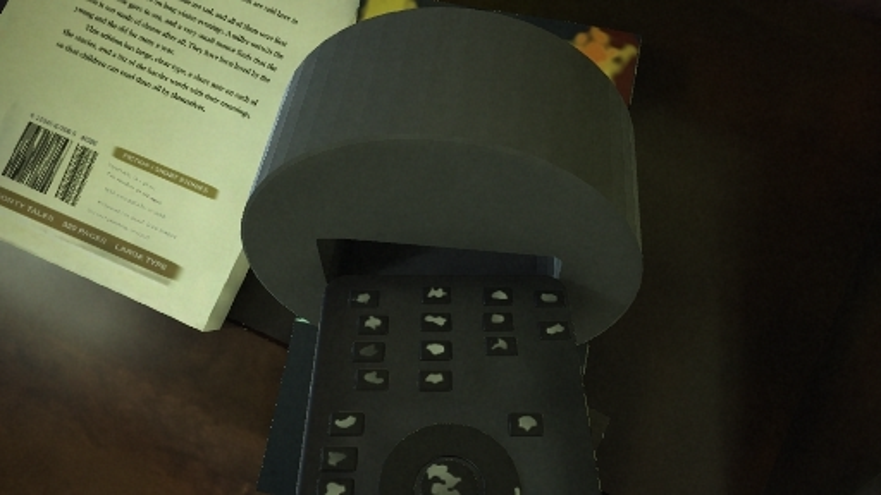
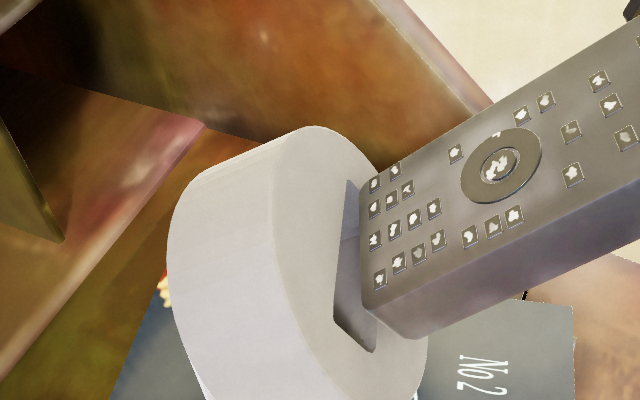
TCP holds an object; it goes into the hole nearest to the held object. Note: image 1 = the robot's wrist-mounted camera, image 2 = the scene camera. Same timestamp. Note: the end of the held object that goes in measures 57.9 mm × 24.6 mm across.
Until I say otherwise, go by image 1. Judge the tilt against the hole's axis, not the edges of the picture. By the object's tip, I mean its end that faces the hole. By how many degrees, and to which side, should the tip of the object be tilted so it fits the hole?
6° to the right
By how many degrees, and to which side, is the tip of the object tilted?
6° to the left
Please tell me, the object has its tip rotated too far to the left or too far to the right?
Too far to the left.
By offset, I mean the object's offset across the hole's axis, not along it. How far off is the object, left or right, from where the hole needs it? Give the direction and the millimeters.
2.6 mm right
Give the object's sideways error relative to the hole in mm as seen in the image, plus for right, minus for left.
+2.6 mm
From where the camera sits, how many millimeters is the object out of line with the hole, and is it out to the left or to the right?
2.6 mm, to the right
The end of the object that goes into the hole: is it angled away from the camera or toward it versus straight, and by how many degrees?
Away from the camera, 8°
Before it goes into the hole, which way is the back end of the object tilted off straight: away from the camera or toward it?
The back end is tilted 8° toward the camera.
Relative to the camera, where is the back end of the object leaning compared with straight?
Toward the camera
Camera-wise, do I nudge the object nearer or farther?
nearer
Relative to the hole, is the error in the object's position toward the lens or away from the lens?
Away from the lens
